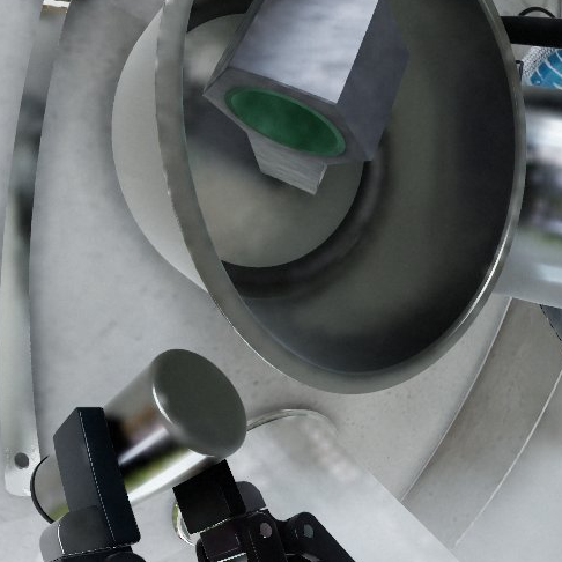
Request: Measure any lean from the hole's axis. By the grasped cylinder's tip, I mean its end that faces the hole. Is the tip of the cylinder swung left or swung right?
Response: It's swung right.

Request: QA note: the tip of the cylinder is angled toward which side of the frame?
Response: Right

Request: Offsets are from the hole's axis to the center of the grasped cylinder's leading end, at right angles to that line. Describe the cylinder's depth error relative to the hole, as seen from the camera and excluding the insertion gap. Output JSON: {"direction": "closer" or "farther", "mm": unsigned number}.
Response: {"direction": "closer", "mm": 25}

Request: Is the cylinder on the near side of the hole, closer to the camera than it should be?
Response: Yes

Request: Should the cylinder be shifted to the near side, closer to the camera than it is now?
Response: No

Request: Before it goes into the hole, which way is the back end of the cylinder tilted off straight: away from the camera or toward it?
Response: The back end is tilted 20° away from the camera.

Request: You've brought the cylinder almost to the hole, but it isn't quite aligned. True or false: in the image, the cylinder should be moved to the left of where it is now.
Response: True
